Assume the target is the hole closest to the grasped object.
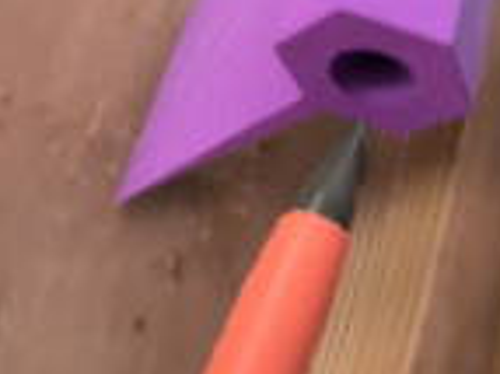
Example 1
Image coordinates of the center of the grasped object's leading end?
(363, 118)

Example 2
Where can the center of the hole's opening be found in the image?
(373, 78)

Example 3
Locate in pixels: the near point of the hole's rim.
(380, 52)

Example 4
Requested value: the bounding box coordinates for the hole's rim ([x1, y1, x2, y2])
[328, 49, 417, 104]

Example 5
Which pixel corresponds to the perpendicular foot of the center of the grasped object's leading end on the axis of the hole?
(363, 116)

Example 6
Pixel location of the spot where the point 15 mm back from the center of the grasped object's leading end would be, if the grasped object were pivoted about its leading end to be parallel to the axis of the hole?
(329, 240)

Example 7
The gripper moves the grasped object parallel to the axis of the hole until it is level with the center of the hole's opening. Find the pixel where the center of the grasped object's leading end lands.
(374, 80)

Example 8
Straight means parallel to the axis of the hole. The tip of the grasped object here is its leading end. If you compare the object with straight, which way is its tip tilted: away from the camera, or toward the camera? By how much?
Toward the camera, 4 degrees

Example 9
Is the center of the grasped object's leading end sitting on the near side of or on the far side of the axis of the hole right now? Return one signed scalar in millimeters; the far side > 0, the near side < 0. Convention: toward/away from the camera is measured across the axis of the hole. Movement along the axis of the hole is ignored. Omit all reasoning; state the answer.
0.4

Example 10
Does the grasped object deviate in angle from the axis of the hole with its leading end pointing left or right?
Right

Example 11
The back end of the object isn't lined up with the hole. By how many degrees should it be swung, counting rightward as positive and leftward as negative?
+6°
